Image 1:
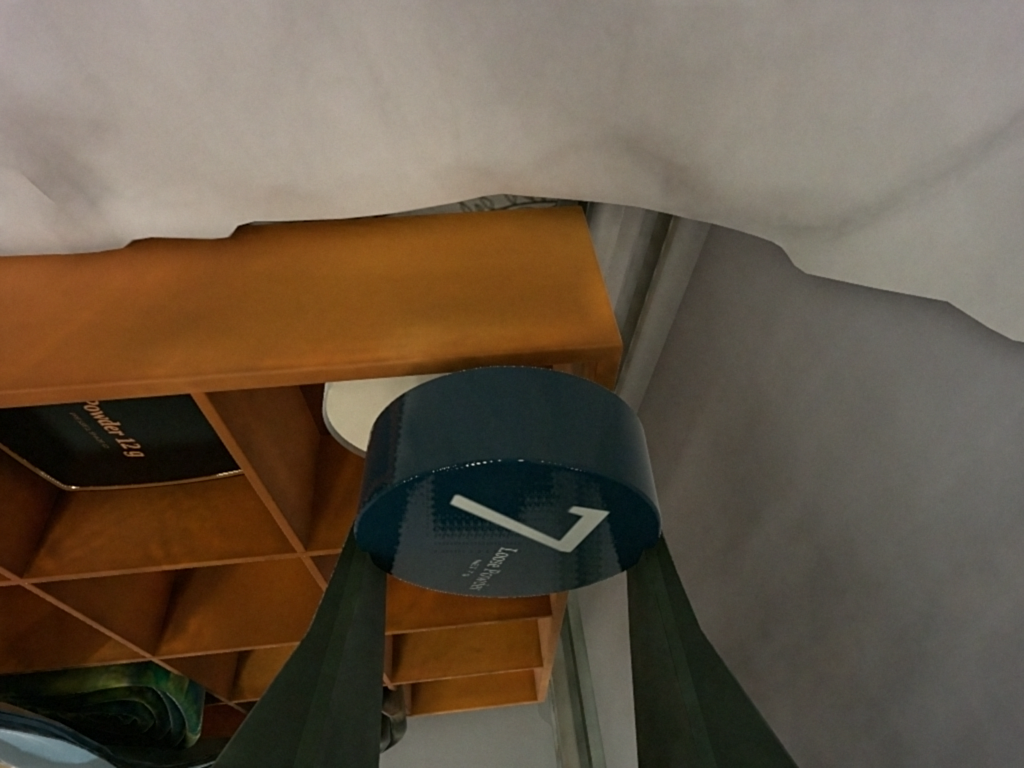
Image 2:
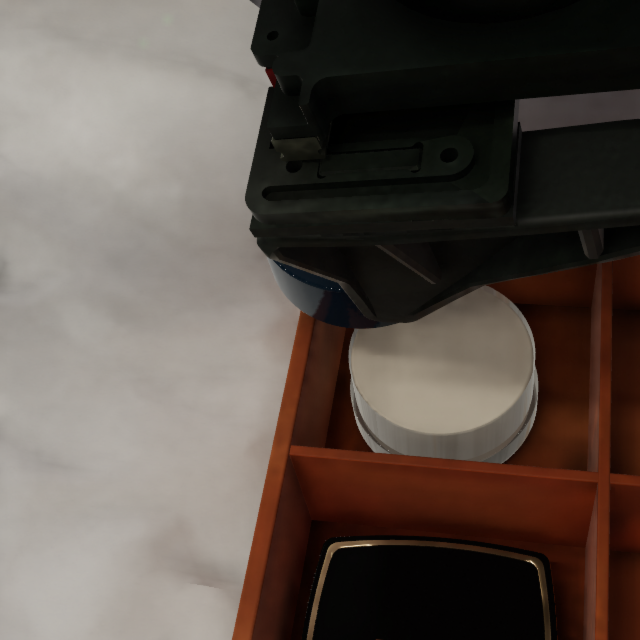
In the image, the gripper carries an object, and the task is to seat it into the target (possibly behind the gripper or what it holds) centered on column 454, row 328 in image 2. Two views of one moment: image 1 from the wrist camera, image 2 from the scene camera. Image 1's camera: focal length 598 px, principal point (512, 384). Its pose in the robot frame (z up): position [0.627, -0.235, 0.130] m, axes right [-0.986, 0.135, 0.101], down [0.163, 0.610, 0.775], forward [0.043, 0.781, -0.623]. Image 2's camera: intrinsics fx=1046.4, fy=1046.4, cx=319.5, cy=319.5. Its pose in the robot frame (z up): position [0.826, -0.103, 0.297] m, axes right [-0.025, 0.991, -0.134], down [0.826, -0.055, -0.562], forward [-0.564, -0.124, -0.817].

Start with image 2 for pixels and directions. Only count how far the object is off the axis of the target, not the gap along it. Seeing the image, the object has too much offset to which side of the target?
The left
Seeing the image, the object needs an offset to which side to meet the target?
The right
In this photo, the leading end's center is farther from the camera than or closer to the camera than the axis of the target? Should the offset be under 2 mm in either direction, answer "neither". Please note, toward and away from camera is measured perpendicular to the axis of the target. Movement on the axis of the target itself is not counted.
Farther
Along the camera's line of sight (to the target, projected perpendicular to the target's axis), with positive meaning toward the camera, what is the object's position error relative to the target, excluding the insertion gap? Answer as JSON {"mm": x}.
{"mm": -24.9}
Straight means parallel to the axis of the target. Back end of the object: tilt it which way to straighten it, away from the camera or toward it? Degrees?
Away from the camera, 4°
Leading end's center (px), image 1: (507, 455)
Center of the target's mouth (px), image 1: (425, 473)
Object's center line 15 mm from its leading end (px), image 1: (508, 519)
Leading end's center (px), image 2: (368, 240)
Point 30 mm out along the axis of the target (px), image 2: (450, 264)
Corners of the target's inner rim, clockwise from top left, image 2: (336, 211), (604, 222), (599, 472), (289, 445)
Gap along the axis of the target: 0.0128 m
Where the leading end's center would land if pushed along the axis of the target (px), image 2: (373, 267)
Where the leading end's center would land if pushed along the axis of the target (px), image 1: (501, 408)
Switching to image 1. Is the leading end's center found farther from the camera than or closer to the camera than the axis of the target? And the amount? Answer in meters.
0.0266 m closer
